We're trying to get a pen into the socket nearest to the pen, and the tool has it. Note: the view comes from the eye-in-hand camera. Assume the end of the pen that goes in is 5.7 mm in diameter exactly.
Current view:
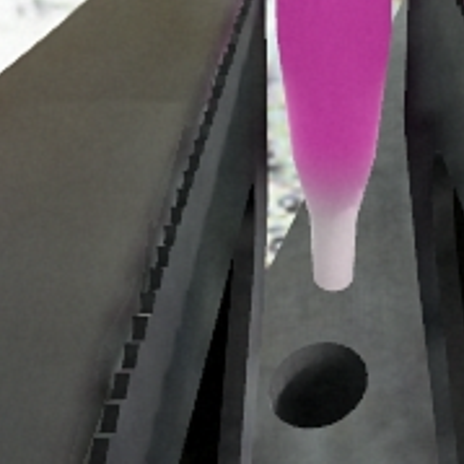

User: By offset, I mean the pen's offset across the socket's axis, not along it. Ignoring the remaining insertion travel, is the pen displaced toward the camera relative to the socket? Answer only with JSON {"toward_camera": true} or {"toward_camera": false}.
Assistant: {"toward_camera": false}

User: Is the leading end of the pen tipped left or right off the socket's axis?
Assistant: Left

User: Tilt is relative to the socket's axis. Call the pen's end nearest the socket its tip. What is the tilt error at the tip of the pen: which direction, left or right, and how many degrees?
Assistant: Left, 11.3°

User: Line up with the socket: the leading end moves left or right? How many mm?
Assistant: Left, 3.2 mm

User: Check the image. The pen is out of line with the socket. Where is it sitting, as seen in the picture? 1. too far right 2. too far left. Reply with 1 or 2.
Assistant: 1

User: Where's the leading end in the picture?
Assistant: [333, 275]

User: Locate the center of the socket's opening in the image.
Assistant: [317, 384]

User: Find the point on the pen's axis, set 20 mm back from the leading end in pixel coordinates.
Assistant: [333, 56]

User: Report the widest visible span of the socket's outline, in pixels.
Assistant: 104 px

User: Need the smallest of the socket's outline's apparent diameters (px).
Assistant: 82 px

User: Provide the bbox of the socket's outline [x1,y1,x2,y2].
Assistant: [267, 342, 367, 429]

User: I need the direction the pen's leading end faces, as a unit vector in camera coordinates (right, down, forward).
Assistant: [-0.02, 0.84, 0.54]

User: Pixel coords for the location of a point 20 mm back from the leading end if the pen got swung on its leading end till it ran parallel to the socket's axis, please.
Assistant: [269, 61]

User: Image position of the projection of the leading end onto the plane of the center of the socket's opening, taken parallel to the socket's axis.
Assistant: [341, 304]
